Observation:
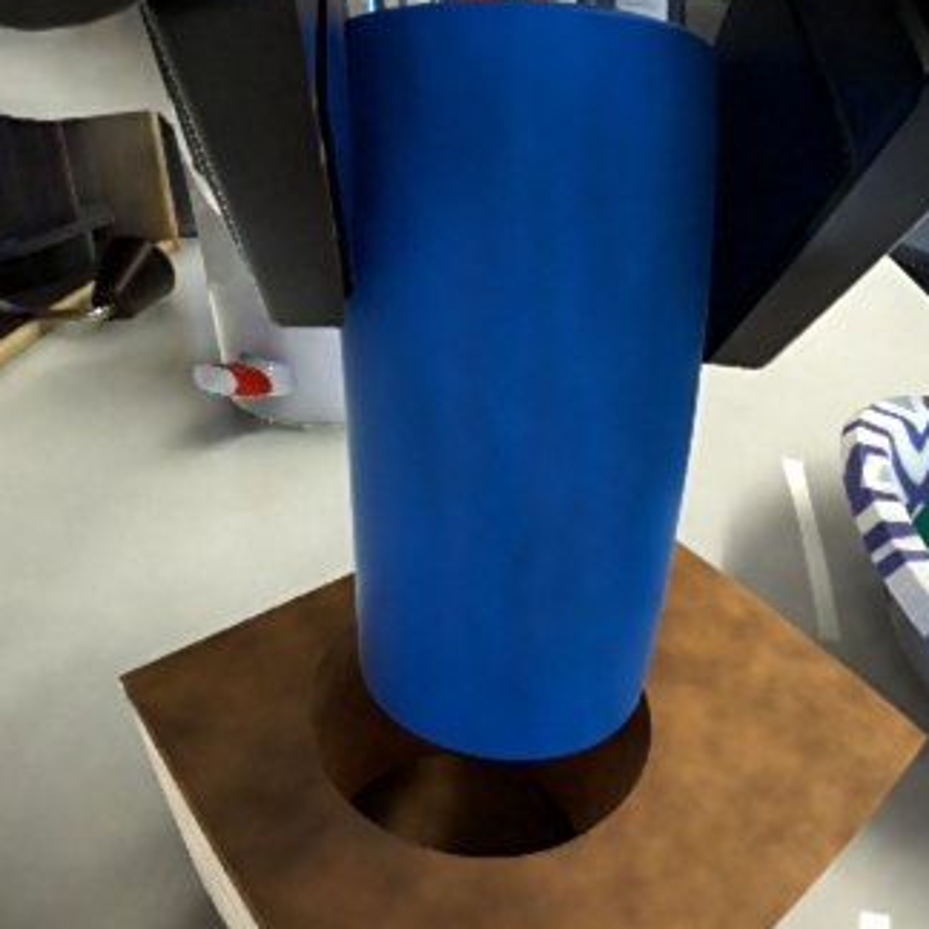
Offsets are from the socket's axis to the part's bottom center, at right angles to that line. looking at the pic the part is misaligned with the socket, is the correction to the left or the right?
to the left
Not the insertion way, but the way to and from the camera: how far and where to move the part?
4.1 mm closer to the camera
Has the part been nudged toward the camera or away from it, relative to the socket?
Away from it
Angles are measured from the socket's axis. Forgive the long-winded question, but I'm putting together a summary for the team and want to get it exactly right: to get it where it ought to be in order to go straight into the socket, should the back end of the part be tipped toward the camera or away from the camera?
Toward
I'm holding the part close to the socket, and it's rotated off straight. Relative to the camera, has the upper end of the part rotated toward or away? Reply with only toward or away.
away
